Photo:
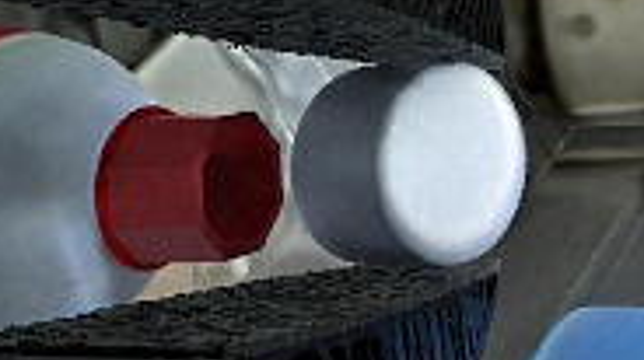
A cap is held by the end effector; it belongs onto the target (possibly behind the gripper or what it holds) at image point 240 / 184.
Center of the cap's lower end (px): (365, 164)
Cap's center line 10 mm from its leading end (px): (429, 163)
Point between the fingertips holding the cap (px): (466, 163)
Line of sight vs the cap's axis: 43 degrees
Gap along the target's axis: 15.8 mm
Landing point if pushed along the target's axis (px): (240, 169)
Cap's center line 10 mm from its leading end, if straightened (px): (445, 161)
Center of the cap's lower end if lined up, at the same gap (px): (365, 179)
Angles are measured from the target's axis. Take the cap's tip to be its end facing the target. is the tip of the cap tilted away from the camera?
yes
